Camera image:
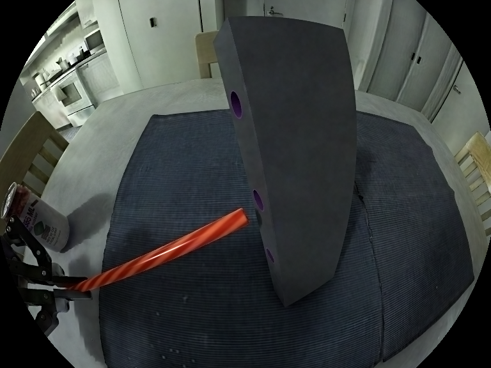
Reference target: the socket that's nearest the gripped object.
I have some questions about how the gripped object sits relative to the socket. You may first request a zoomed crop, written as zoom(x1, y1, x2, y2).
zoom(180, 170, 280, 270)
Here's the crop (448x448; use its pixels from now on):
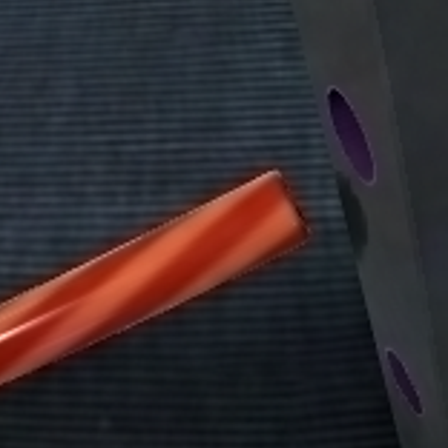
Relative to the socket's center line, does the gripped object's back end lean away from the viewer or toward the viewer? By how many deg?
away, 11.9°
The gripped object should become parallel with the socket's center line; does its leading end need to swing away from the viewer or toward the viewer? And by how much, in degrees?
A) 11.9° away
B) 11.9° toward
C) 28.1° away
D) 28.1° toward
A
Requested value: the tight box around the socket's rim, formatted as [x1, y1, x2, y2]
[328, 89, 373, 182]
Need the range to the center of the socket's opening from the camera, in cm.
8.1 cm
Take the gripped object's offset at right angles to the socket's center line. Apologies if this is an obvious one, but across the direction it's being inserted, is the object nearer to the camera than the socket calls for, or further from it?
further
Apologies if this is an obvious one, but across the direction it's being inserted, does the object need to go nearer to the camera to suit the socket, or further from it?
nearer
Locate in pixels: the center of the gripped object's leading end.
(294, 203)
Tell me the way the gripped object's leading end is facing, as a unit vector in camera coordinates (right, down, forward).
[0.89, -0.46, 0.02]
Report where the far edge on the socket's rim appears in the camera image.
(340, 141)
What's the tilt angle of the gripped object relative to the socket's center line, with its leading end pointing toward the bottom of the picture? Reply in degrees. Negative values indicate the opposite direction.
-4.5
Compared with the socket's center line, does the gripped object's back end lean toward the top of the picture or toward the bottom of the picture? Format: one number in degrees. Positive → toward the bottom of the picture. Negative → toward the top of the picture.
+4.5
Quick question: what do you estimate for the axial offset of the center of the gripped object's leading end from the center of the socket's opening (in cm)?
0.7 cm
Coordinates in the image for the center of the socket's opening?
(350, 136)
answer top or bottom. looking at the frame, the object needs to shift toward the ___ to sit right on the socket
top
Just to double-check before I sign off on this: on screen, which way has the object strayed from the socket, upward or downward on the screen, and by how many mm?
Downward, 4 mm
